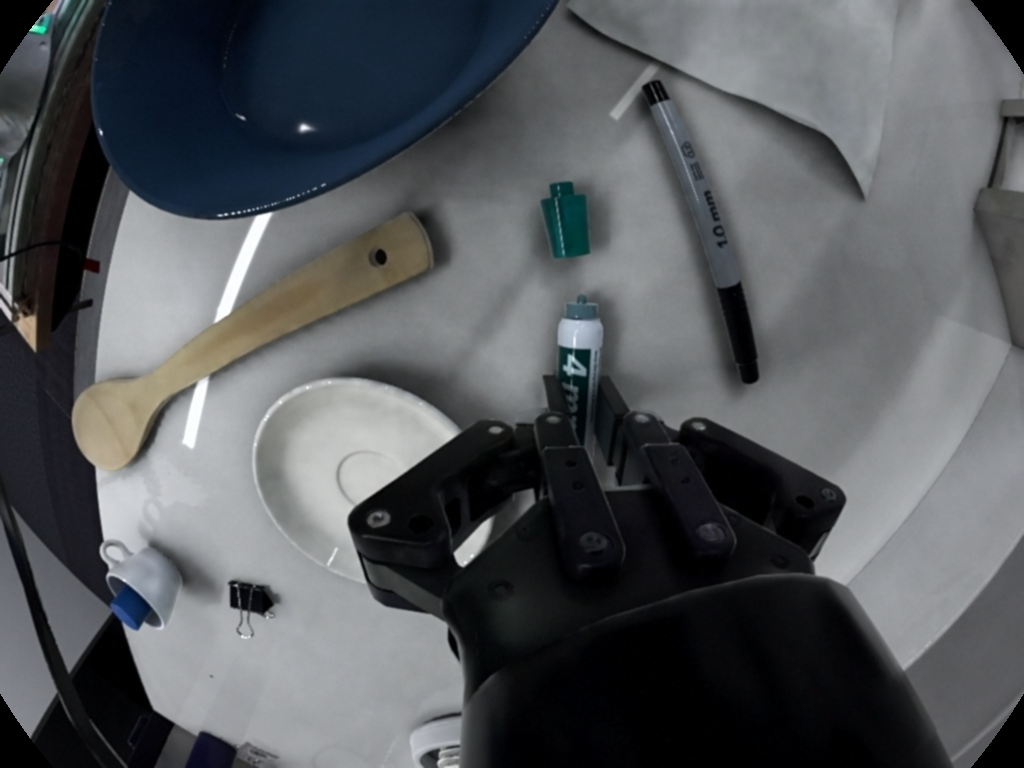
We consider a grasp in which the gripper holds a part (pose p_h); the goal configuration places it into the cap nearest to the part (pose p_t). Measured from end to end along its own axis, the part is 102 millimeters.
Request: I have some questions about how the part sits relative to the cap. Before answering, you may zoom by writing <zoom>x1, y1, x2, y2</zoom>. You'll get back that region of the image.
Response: <zoom>490, 220, 690, 420</zoom>
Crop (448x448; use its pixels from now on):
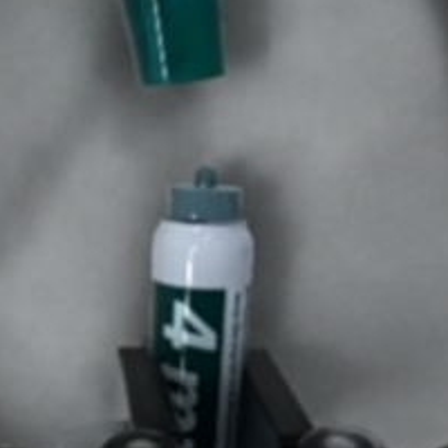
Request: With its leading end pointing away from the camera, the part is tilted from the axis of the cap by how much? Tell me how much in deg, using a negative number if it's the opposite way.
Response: 6
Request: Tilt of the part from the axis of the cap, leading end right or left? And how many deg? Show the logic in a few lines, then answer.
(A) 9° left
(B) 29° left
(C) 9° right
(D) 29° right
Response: Leading end at [206, 165]
50 mm back along its center line: [192, 438]
If it were straight, that would be at [233, 426]
The difference has a component of 41.8 px left
At about 5.3 px/mm, that's 41.8 / 5.3 = 7.9 mm
Its back end leans asin(7.9 / 50) = 9° that way, so its leading end points right
=> C
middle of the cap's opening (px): [182, 79]
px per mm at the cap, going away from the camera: 0.5
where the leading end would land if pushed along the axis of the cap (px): [194, 77]
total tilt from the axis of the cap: 11°
